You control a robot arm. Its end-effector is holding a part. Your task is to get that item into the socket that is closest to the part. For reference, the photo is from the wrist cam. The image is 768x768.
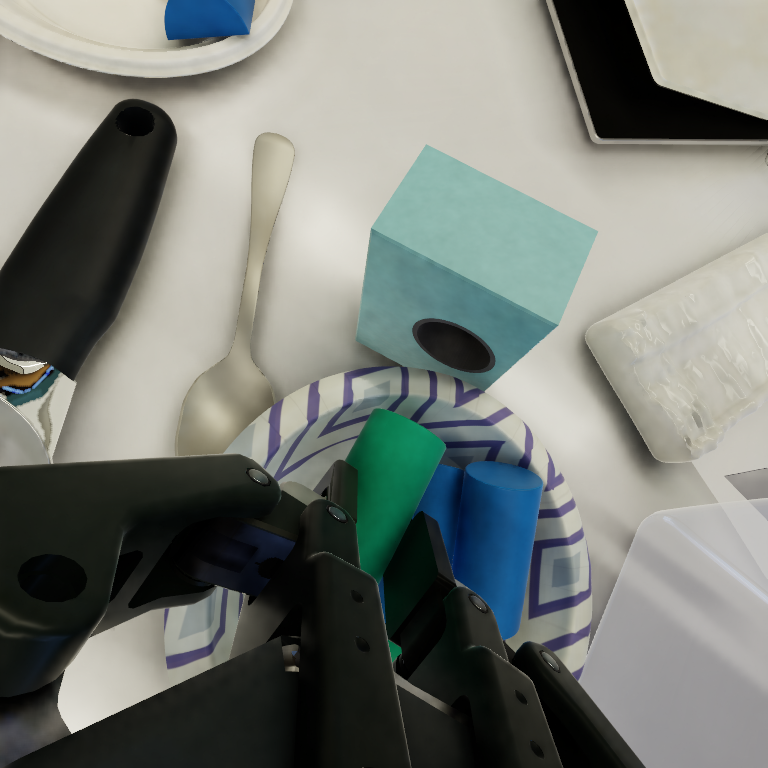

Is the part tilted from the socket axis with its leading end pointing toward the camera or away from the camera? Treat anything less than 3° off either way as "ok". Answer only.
Toward
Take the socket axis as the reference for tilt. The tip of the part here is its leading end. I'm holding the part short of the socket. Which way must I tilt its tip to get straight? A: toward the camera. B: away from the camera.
B
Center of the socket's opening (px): (452, 347)
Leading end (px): (409, 428)
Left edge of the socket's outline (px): (417, 329)
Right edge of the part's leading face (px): (446, 448)
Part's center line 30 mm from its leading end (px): (367, 508)
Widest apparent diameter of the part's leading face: 83 px
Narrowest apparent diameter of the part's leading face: 16 px
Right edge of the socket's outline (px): (488, 365)
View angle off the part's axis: 79°
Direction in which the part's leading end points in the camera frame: [0.47, -0.85, 0.25]
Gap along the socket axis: 35 mm
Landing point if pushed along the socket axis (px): (451, 346)
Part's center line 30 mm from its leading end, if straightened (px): (368, 508)
